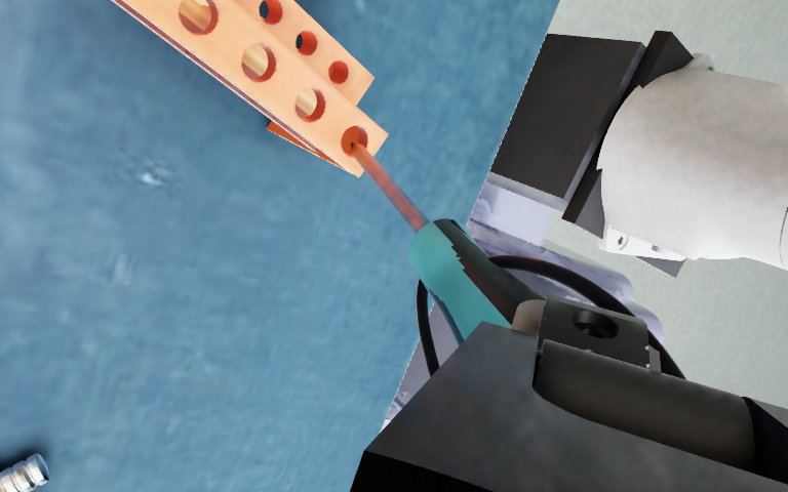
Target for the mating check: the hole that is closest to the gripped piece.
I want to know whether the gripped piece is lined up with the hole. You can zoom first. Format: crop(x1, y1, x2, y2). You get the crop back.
crop(290, 100, 400, 210)
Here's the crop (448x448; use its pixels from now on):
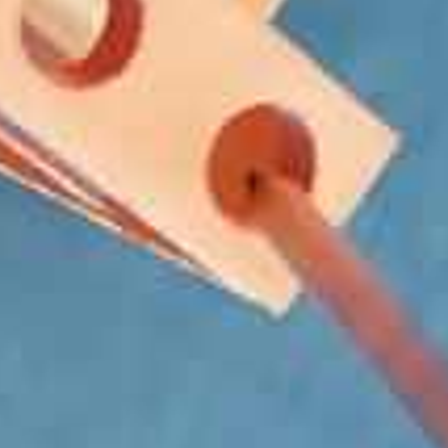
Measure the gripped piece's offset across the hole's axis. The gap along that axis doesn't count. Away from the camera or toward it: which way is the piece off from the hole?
toward
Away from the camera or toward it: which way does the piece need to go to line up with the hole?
away
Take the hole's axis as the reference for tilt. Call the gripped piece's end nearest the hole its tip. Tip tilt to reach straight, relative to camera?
11° toward the camera.
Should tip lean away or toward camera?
toward
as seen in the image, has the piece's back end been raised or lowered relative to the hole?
it's been lowered.
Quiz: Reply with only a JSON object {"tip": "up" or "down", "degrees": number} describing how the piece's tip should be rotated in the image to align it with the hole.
{"tip": "down", "degrees": 10}
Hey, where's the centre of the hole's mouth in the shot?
(263, 167)
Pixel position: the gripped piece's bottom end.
(254, 180)
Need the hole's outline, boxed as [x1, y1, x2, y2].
[209, 105, 317, 228]
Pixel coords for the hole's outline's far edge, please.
(311, 188)
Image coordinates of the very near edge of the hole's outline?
(214, 145)
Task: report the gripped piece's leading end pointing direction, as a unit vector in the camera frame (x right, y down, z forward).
[-0.31, -0.45, 0.84]
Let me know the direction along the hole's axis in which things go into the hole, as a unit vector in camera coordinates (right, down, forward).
[-0.54, -0.35, 0.76]
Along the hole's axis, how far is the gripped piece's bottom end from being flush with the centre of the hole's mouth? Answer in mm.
1 mm
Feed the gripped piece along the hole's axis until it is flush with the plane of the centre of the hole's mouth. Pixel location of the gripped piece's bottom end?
(251, 178)
